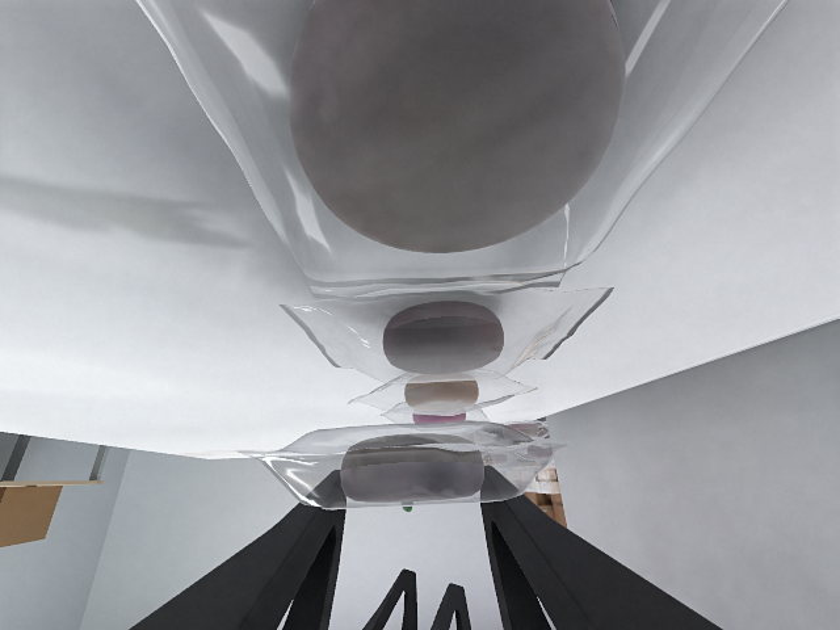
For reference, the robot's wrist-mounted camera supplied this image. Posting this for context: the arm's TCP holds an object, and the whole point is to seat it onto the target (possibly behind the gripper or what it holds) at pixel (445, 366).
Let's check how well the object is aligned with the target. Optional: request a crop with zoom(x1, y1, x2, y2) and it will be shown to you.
zoom(230, 230, 630, 630)
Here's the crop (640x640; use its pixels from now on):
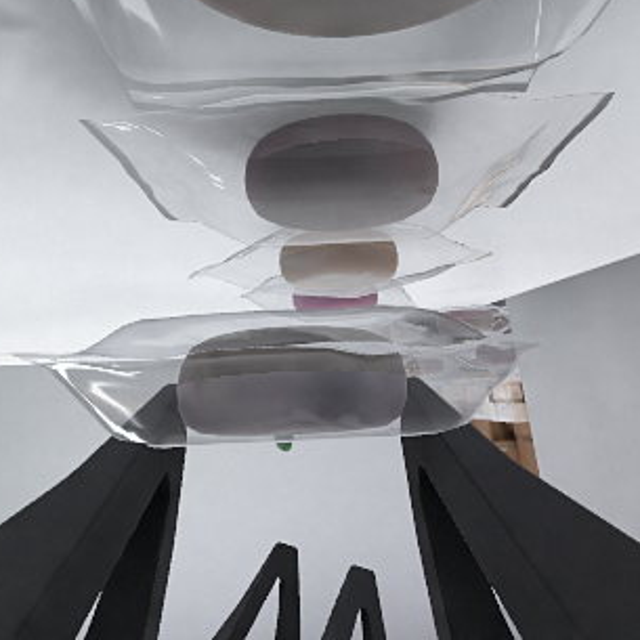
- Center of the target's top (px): (344, 219)
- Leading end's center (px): (290, 332)
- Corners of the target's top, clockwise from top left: (210, 185), (491, 171), (435, 242), (245, 252)
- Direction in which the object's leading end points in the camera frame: [-0.04, -0.87, 0.48]
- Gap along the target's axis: 22.0 mm
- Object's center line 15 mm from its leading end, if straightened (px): (293, 419)
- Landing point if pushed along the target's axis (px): (287, 221)
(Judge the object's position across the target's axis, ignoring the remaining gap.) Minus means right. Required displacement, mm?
-12.0 mm
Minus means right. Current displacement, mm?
12.0 mm
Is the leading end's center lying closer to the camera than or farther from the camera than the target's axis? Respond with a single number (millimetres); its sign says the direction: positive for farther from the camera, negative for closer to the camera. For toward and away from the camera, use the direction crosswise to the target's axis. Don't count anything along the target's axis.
-0.5
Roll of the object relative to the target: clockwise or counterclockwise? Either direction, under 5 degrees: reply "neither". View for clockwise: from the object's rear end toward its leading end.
neither
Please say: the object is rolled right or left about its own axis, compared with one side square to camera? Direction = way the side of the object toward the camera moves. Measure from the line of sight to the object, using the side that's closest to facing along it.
Left
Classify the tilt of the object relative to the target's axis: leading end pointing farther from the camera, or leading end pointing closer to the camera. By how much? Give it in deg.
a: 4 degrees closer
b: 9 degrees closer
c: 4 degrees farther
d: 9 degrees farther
c
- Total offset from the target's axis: 12.1 mm
